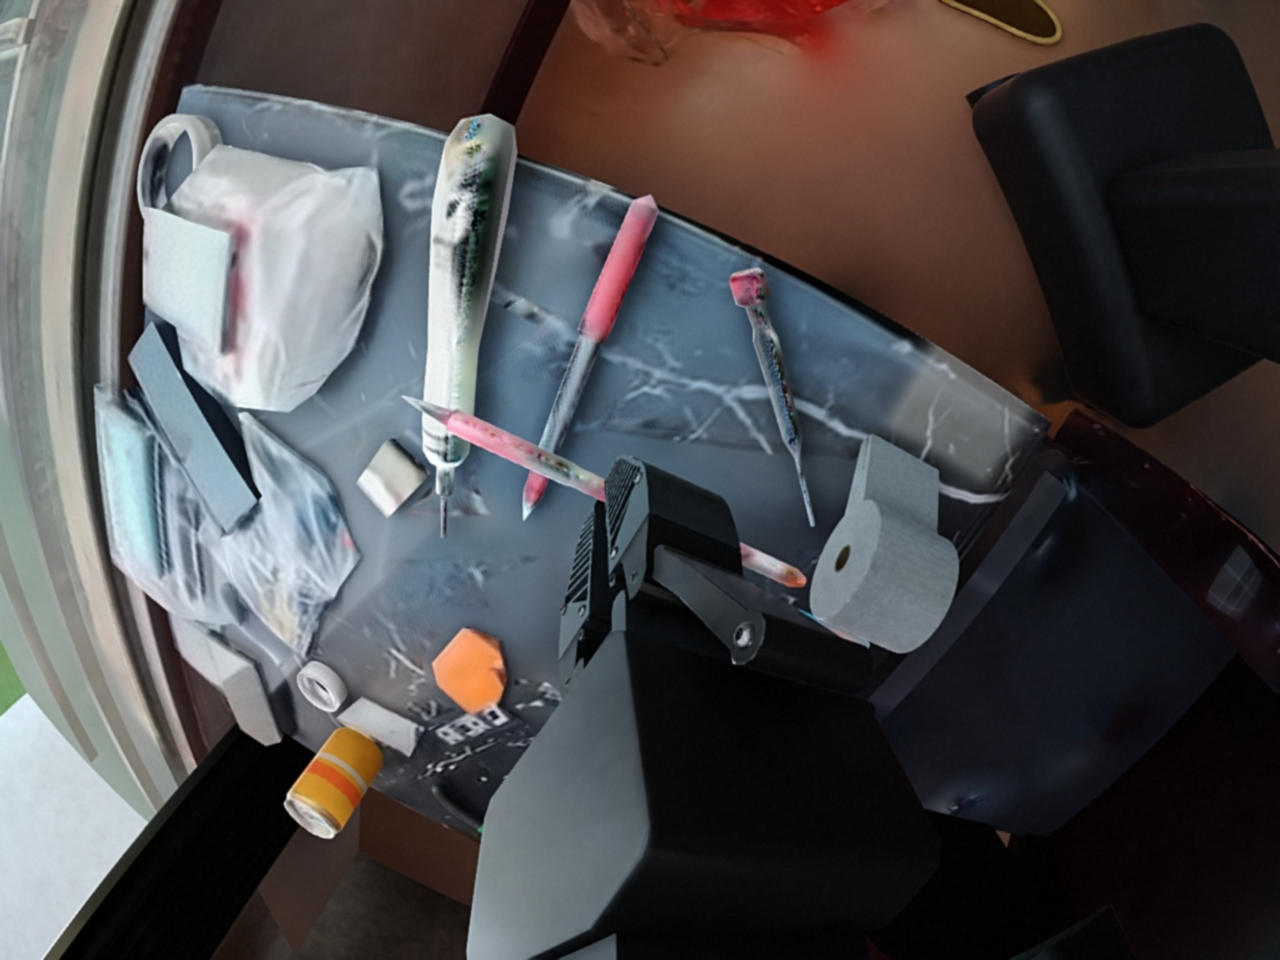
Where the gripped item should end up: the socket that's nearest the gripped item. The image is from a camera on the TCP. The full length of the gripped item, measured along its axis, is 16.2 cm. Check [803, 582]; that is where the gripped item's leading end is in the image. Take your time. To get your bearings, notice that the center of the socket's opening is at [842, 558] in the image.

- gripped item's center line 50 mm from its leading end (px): [690, 531]
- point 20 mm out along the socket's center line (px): [800, 538]

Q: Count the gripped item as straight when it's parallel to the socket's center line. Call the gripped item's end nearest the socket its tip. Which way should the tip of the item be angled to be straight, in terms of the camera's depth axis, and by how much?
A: Toward the camera, 10°

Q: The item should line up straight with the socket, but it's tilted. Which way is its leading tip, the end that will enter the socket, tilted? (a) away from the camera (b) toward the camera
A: a
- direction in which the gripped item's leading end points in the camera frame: [0.89, 0.42, 0.17]

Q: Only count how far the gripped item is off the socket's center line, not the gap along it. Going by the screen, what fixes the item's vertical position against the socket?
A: Bring it higher

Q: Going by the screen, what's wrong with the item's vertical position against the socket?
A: It's low

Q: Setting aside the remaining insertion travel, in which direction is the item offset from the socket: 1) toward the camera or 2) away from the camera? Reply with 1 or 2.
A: 1

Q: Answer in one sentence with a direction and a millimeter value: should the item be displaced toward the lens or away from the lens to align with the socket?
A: It should be displaced 6.7 mm away from the lens.
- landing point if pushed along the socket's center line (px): [832, 595]
